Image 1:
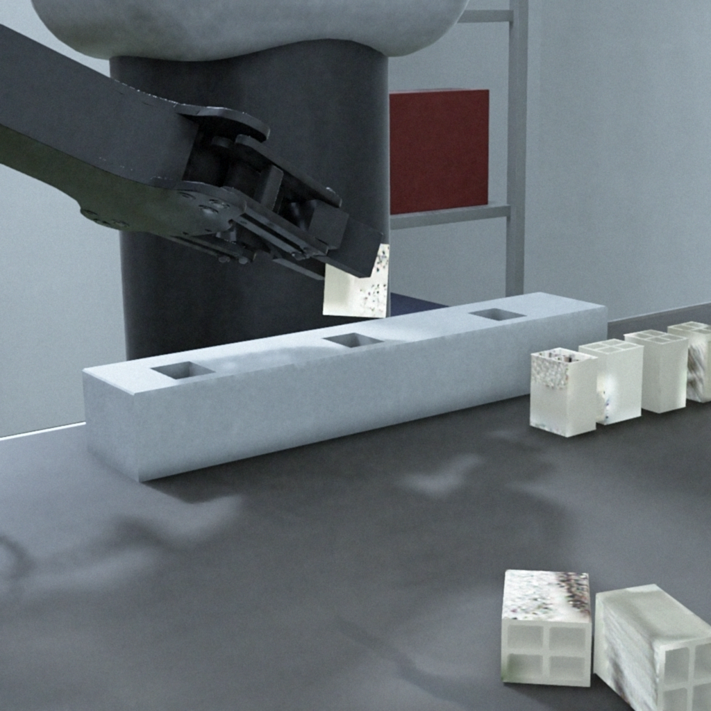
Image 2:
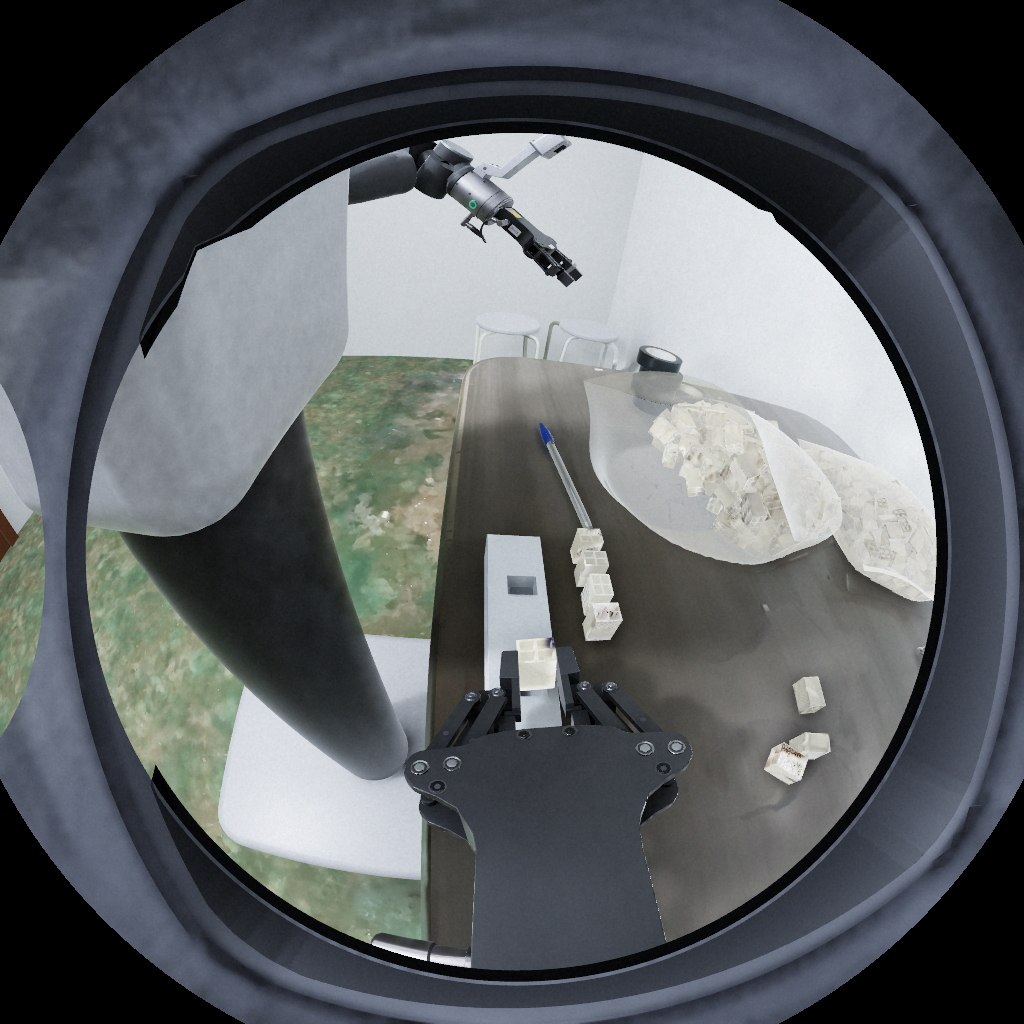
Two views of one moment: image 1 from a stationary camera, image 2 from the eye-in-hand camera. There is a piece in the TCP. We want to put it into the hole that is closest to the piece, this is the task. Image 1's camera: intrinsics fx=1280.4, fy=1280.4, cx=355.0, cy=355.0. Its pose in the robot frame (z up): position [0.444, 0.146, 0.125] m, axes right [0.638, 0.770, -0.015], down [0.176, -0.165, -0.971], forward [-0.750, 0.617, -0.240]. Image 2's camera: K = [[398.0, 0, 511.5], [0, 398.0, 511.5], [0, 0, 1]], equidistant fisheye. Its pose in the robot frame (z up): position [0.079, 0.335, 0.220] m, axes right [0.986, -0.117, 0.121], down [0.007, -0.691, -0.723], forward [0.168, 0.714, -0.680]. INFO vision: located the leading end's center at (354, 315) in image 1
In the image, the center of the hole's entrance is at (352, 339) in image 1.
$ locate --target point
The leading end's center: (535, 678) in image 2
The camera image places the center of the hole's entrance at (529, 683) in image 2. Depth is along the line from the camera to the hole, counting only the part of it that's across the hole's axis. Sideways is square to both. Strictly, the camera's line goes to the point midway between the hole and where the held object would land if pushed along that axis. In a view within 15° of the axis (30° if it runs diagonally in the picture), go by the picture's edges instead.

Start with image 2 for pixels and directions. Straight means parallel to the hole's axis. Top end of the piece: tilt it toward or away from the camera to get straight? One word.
toward

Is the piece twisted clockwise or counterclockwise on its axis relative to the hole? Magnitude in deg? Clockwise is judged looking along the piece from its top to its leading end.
1° counterclockwise

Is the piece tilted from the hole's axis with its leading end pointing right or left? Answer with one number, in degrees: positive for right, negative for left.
11

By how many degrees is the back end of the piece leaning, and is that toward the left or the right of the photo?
11°, toward the left.
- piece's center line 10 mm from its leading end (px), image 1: (355, 285)
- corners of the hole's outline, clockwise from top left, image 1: (320, 338), (354, 332), (385, 341), (351, 348)
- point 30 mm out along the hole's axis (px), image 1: (351, 251)
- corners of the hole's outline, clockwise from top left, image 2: (511, 671), (545, 671), (547, 696), (512, 696)
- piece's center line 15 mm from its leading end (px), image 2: (536, 661)
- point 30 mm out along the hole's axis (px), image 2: (539, 659)
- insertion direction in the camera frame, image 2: [-0.12, 0.72, 0.68]
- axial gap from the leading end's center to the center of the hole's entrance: 9 mm
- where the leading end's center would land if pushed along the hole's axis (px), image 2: (532, 684)
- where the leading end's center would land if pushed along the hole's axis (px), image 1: (354, 340)

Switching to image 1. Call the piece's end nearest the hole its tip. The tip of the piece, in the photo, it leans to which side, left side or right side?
left

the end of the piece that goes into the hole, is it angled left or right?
left
